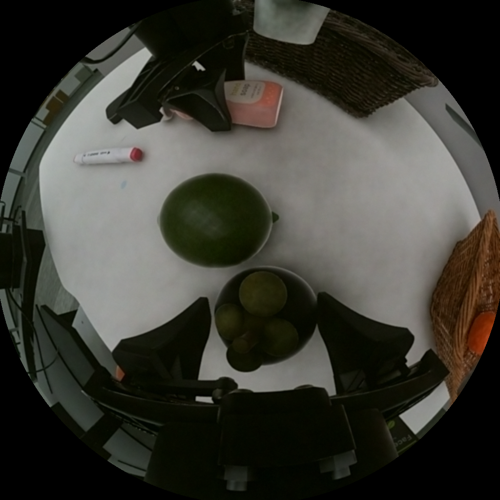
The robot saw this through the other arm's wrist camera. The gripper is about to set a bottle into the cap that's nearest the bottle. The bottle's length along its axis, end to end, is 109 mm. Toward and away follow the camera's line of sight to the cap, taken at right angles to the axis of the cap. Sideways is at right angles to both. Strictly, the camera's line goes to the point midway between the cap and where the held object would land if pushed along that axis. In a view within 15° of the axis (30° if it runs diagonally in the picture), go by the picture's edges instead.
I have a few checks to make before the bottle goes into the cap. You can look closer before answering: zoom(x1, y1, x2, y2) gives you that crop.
zoom(120, 50, 220, 150)
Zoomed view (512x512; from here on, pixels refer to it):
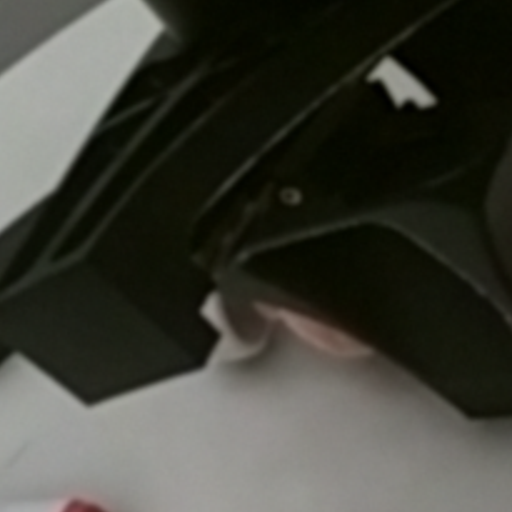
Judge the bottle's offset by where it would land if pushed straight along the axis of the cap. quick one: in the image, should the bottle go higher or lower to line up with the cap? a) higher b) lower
b
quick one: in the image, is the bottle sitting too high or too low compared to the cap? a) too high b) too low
a
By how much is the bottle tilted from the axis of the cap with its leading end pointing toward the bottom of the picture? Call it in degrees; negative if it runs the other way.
-8
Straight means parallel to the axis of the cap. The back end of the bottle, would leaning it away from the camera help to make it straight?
Yes
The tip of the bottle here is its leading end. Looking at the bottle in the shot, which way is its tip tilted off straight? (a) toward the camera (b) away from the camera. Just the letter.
b
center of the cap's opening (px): [245, 294]
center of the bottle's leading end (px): [274, 276]
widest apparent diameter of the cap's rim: 101 px
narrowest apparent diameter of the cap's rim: 47 px
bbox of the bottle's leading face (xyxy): [248, 235, 298, 317]
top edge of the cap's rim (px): [234, 244]
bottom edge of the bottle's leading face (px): [276, 317]
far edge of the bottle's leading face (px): [298, 271]
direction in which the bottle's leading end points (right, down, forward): [-0.97, -0.22, 0.05]
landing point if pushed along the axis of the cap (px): [243, 285]
